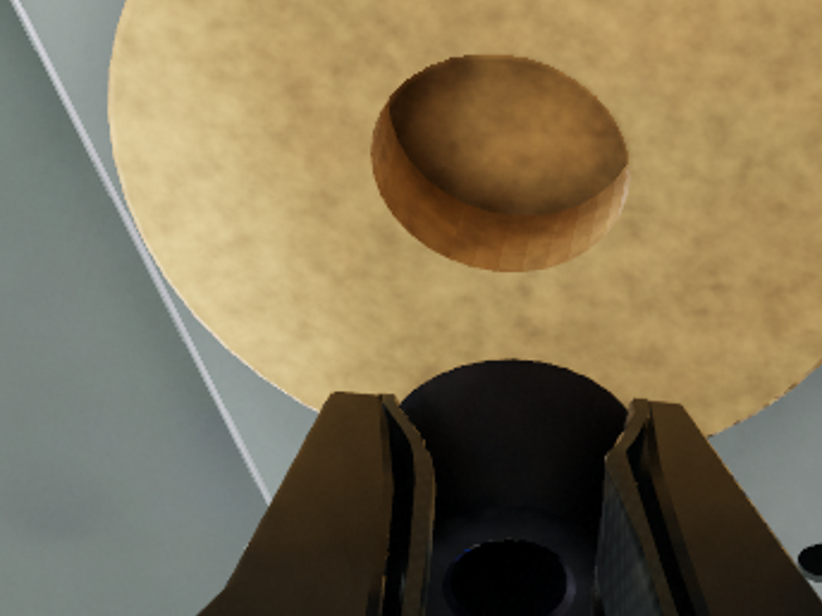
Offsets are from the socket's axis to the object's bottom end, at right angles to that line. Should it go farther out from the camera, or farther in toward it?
Farther in toward the camera, 4.1 mm.
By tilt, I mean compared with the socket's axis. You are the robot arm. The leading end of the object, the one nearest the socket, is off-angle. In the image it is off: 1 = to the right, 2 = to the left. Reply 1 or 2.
2
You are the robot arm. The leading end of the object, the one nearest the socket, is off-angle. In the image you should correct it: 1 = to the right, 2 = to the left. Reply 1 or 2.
1
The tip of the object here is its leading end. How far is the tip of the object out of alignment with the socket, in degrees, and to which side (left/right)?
7 degrees, left
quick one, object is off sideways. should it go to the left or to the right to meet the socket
to the left
